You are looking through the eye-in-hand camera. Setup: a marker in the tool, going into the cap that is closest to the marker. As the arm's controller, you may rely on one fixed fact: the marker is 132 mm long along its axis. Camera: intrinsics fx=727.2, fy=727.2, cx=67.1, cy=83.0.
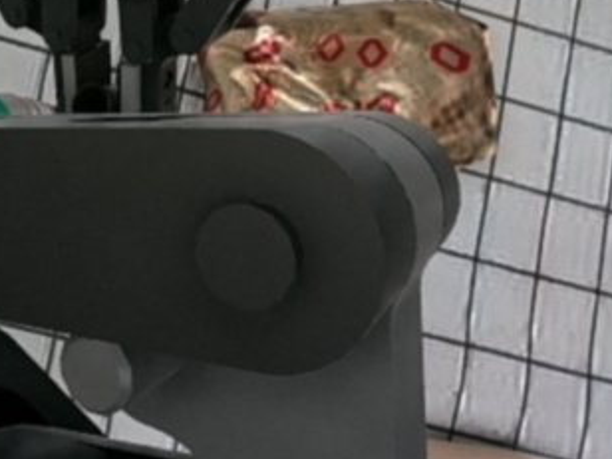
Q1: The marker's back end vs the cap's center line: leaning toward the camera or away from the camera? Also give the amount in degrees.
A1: Hard to tell from this view: probably between 26° toward and 22° away. I'd look again from closer, or from another side.
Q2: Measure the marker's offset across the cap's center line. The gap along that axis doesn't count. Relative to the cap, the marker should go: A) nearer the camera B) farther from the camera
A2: B
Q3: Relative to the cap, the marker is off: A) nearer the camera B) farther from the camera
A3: A
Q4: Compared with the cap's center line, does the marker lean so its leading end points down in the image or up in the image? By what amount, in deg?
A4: Can't tell exactly from this view: probably between 38° up and 10° down. I'd look again from closer, or from another side.
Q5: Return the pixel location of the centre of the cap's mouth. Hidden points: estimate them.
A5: (90, 105)
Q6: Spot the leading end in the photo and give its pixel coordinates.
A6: (60, 112)
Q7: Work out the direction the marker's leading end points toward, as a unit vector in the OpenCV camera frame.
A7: [0.51, -0.05, 0.86]
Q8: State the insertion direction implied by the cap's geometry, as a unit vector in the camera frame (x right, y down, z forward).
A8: [0.52, 0.12, 0.84]
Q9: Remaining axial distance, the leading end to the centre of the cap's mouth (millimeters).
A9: 27.1 mm
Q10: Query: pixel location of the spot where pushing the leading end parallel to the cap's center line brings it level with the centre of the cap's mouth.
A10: (103, 119)
